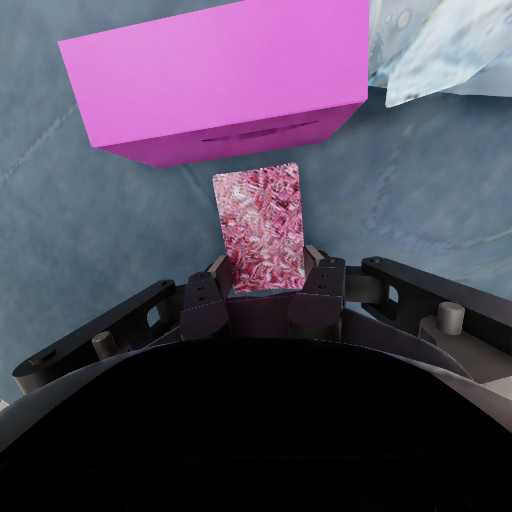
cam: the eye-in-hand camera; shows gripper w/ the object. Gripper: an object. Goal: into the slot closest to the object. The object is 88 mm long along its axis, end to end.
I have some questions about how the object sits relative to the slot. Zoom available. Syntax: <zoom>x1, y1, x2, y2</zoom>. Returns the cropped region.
<zoom>140, 80, 380, 320</zoom>
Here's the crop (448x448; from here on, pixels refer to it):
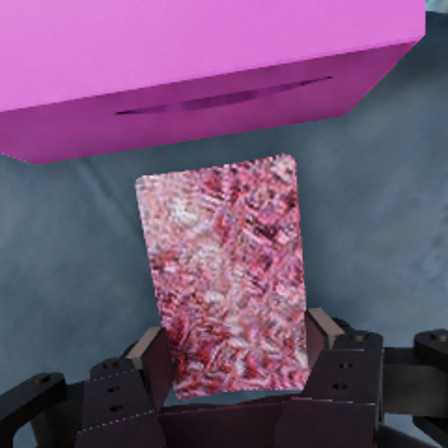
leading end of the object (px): x=212, y=165
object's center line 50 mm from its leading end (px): x=231, y=304
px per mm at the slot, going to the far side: 1.3
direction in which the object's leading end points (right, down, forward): [-0.14, -0.95, -0.28]
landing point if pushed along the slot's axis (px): x=208, y=131
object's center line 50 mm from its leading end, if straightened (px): x=230, y=305
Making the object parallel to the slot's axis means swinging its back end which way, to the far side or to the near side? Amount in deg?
near side, 1°
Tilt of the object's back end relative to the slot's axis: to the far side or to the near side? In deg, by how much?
far side, 1°
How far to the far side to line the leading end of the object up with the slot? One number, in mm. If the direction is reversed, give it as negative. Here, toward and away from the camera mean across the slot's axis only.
-27.6
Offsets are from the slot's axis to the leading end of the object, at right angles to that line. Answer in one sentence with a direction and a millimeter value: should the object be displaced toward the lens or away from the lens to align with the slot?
It should be displaced 27.6 mm toward the lens.
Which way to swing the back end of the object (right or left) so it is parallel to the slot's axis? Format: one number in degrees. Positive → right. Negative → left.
-1
